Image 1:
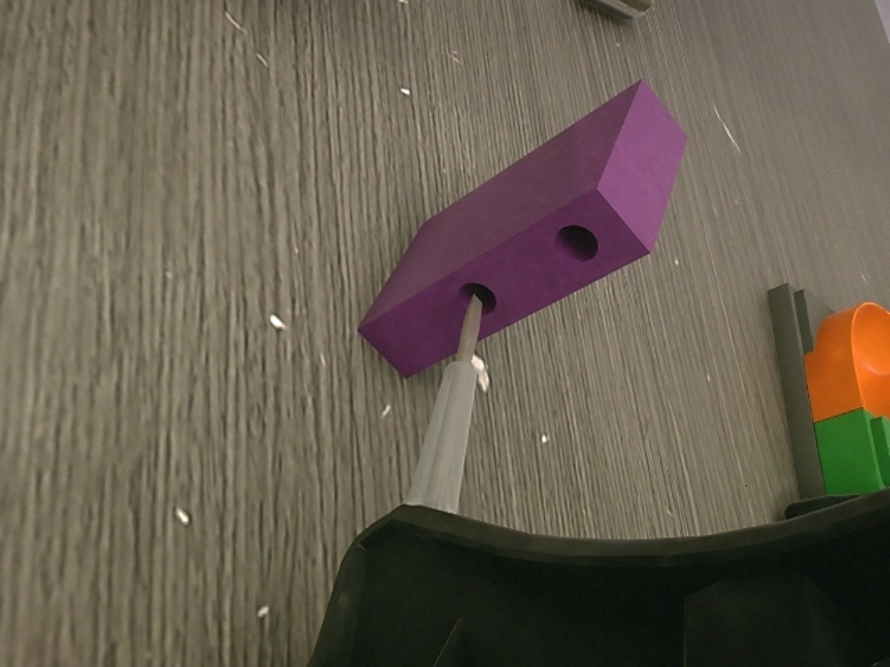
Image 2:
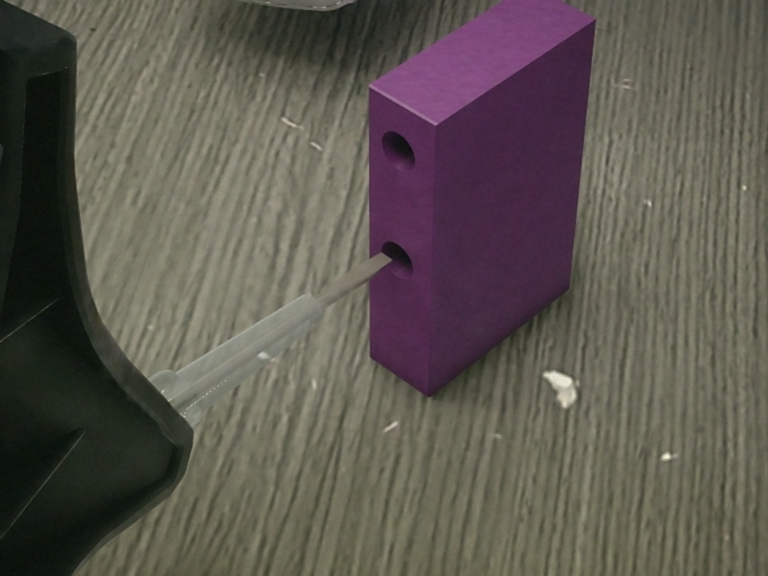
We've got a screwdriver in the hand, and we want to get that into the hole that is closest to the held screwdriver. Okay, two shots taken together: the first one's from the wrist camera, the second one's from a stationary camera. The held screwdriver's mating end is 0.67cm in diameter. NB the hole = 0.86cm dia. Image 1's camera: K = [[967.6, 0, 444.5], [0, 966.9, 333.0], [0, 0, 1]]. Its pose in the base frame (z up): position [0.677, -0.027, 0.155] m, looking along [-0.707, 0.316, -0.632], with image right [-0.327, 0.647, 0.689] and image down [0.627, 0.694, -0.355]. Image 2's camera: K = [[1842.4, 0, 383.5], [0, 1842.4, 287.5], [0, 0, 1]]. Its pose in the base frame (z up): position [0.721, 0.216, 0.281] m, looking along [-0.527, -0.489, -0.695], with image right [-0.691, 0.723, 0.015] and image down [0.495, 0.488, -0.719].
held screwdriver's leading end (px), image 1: (477, 299)
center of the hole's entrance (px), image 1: (477, 299)
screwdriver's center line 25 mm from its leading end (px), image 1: (459, 378)
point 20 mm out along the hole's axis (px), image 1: (446, 360)
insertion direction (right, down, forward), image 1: [0.33, -0.63, 0.71]
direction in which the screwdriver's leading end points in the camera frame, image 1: [0.16, -0.63, 0.76]
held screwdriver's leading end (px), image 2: (386, 257)
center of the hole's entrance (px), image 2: (397, 260)
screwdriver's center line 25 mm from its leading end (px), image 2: (305, 312)
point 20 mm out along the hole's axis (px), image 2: (325, 311)
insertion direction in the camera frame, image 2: [0.69, -0.50, 0.53]
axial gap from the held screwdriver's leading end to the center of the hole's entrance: 2.1 mm
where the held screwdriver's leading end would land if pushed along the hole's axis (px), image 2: (394, 251)
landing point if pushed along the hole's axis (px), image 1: (480, 293)
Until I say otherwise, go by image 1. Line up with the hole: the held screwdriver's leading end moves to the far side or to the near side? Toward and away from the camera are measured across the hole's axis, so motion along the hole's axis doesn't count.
far side
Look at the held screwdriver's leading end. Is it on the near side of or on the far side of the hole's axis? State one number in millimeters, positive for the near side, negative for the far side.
2.0
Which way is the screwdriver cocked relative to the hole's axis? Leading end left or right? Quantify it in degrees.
8.8 degrees left
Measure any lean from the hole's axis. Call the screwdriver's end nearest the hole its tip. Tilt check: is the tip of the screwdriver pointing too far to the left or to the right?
left
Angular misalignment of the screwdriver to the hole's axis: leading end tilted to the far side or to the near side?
far side
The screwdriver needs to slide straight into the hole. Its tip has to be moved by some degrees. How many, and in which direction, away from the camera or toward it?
5.0 degrees, toward the camera.
